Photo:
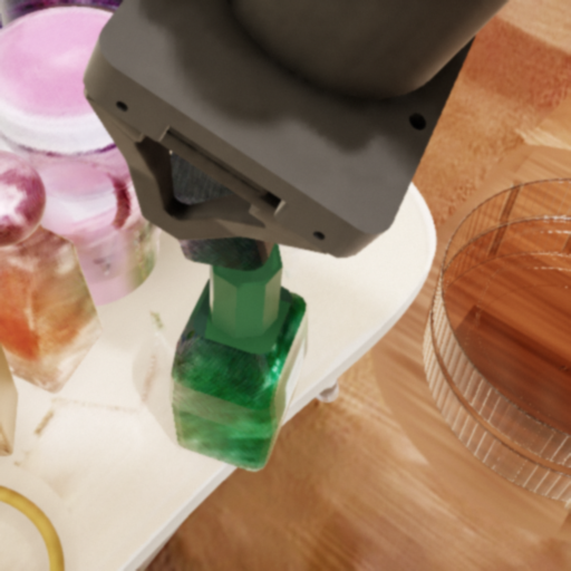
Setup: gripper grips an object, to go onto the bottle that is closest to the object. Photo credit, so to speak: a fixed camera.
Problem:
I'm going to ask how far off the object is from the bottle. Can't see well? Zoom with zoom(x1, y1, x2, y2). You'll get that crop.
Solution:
zoom(150, 140, 350, 340)
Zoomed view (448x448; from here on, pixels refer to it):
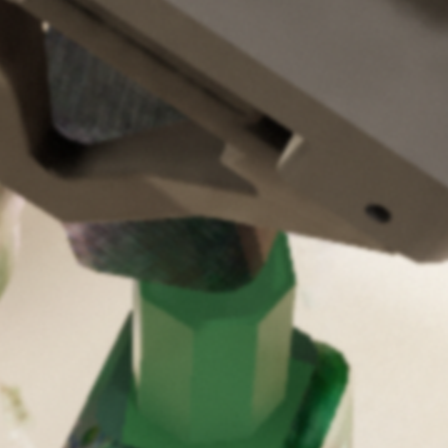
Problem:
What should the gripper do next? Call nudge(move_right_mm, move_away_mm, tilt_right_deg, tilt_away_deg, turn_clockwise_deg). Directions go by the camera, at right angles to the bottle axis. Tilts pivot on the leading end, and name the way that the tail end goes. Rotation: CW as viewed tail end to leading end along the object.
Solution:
nudge(4.0, -4.6, 13, 2, 0)
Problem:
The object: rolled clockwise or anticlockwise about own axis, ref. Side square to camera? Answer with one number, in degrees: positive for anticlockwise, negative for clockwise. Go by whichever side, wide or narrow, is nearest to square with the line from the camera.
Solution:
-34
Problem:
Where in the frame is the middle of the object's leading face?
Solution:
[189, 195]
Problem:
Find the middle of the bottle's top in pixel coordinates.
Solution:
[214, 263]
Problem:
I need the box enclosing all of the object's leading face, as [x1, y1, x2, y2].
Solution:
[56, 98, 318, 300]
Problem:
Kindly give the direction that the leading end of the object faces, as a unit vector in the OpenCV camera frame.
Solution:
[0.16, 0.55, 0.82]
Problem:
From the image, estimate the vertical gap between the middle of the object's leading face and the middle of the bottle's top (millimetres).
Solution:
9.4 mm
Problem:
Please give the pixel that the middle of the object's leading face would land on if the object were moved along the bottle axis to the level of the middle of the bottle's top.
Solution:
[187, 236]
